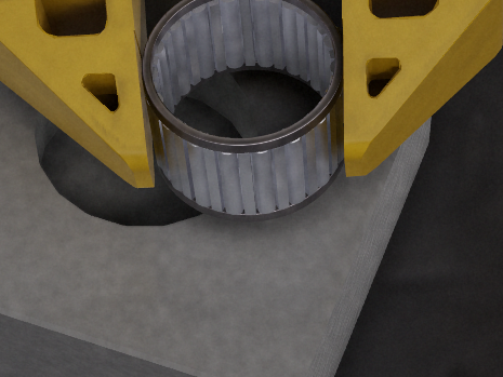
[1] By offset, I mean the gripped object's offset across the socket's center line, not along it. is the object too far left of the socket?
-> no
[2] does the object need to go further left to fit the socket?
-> yes
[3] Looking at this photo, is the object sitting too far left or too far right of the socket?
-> It's sitting too far right.
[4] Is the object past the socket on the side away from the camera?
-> No
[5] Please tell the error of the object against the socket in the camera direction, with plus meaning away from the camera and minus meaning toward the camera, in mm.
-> -3.7 mm
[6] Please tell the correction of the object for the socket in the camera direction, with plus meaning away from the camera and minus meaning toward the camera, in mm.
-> +3.7 mm
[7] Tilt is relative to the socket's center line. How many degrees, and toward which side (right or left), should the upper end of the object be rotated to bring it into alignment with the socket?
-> 4° to the right
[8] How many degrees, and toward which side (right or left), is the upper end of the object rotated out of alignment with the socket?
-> 4° to the left
